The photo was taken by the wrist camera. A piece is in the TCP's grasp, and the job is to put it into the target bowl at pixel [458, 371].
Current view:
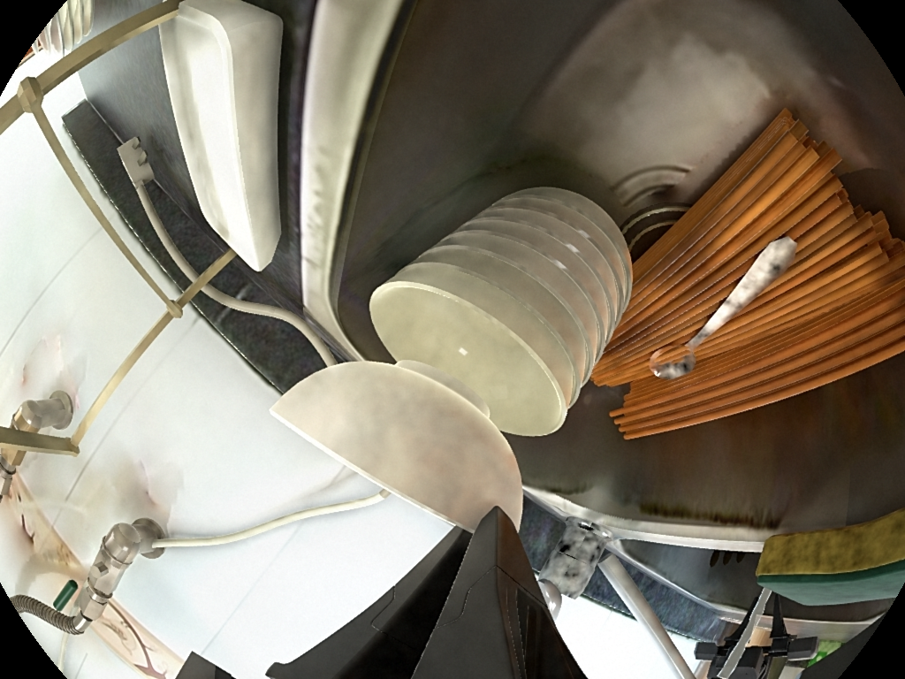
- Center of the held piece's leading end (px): (441, 392)
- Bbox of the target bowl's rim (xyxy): [372, 287, 560, 432]
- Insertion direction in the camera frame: [0.54, -0.72, 0.45]
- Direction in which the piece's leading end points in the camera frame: [0.46, -0.77, 0.45]
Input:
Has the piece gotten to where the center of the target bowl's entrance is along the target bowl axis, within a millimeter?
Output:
No
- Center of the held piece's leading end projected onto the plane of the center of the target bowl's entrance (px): (461, 363)
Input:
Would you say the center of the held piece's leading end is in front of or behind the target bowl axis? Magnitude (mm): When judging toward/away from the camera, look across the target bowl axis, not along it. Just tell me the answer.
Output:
In front, 10 mm
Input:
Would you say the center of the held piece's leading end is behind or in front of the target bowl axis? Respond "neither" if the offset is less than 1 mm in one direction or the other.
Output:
In front
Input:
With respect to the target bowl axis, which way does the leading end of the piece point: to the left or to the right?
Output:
Left
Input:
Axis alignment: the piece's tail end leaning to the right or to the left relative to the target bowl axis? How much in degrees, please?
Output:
Right, 5 degrees
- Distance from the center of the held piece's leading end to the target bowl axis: 10 mm
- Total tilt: 5 degrees
